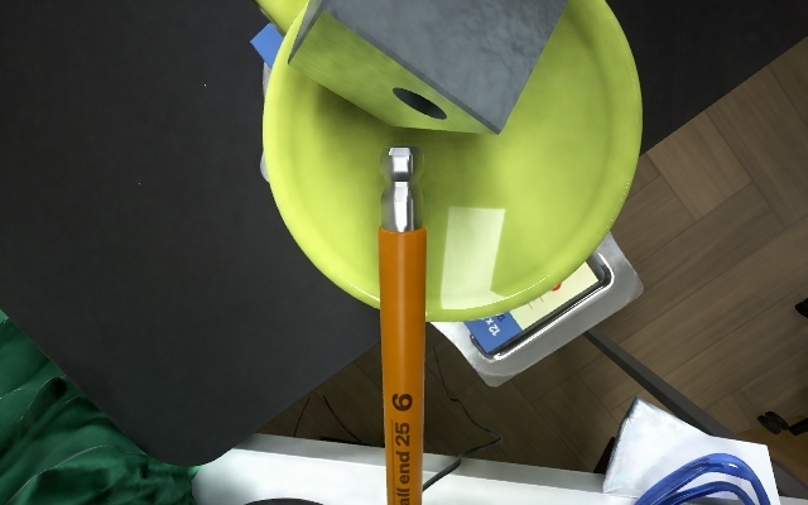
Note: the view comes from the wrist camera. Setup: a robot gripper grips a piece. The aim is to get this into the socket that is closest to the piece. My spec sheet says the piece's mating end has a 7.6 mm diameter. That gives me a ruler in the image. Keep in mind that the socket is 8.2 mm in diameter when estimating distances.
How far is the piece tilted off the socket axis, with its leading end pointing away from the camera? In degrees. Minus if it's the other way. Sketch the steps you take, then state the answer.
If it were straight, the piece would be seen about 84° from end-on
It's seen about 91° from end-on
Its rear end leans 91 - 84 = 7° away from the camera, so its leading end points towards the camera
Final answer: -7
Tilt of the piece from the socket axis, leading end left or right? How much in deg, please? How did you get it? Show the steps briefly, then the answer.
Leading end at (401, 146)
50 mm back along its center line: (403, 420)
If it were straight, that would be at (275, 424)
The difference has a component of 118.9 px right
At about 5.45 px/mm, that's 118.9 / 5.45 = 21.8 mm
Its rear end leans asin(21.8 / 50) = 26° that way, so its leading end points left
Final answer: left, 26°
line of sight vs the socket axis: 77°
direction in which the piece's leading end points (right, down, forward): [0.00, -0.94, -0.33]
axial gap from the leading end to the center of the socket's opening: 5.9 mm
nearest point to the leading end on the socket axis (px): (401, 145)
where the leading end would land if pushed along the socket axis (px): (420, 105)
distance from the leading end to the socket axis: 0.5 mm
